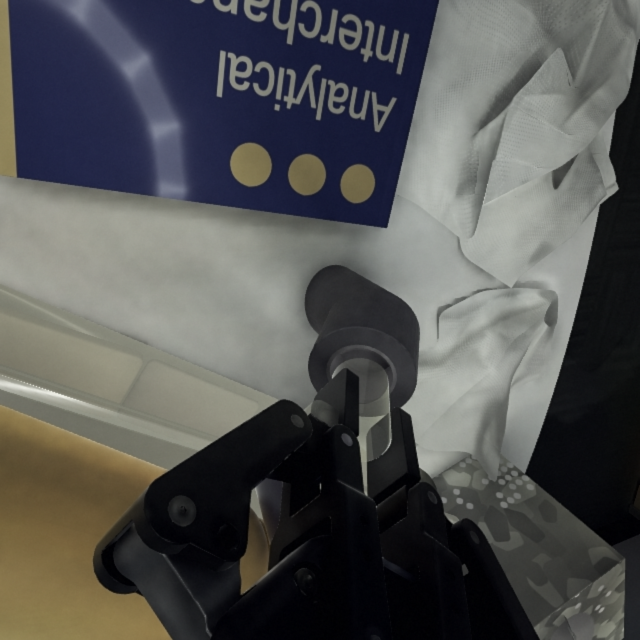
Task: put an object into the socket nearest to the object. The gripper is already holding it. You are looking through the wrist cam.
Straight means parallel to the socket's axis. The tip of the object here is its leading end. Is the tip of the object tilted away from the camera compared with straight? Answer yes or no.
yes
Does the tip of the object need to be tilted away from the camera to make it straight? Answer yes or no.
no
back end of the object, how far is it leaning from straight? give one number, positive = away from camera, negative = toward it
-2°
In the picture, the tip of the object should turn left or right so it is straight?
right
